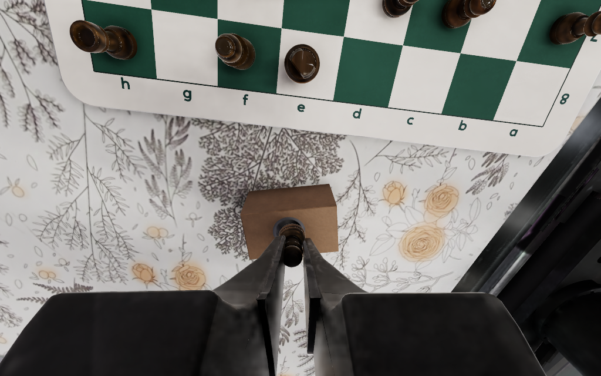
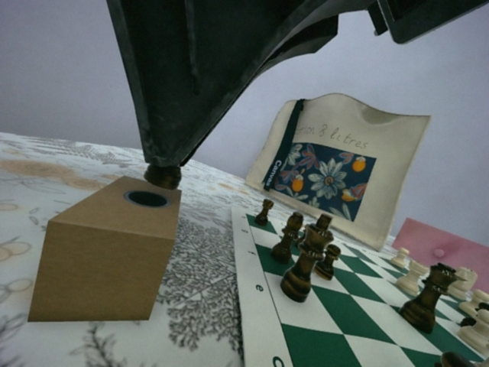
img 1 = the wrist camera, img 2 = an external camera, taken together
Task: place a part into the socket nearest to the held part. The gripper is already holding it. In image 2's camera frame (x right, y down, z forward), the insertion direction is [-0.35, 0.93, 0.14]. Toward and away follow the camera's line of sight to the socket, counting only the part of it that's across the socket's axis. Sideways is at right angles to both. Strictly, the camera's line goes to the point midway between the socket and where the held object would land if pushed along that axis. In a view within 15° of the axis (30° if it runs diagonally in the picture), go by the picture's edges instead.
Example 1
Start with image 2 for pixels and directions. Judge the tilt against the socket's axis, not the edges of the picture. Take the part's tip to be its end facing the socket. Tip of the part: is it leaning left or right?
Left.
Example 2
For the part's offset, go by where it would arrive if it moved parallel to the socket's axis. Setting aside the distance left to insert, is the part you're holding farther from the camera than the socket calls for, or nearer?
Nearer
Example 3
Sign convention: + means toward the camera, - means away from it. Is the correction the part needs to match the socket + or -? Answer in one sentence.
The correction is -.
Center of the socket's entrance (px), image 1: [289, 231]
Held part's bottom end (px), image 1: [292, 235]
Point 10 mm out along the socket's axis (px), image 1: [288, 240]
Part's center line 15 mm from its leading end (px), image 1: [292, 248]
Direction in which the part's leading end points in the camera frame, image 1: [-0.03, -0.28, 0.96]
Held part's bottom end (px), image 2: [160, 182]
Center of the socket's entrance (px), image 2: [148, 198]
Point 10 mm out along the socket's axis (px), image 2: [154, 180]
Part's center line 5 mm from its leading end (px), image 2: [165, 173]
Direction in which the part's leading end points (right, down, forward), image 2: [-0.46, 0.88, 0.10]
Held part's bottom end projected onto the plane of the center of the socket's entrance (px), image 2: [155, 202]
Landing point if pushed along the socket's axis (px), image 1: [292, 226]
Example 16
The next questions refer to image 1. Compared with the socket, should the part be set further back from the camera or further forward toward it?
Further back
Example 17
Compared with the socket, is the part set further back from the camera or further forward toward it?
Further forward
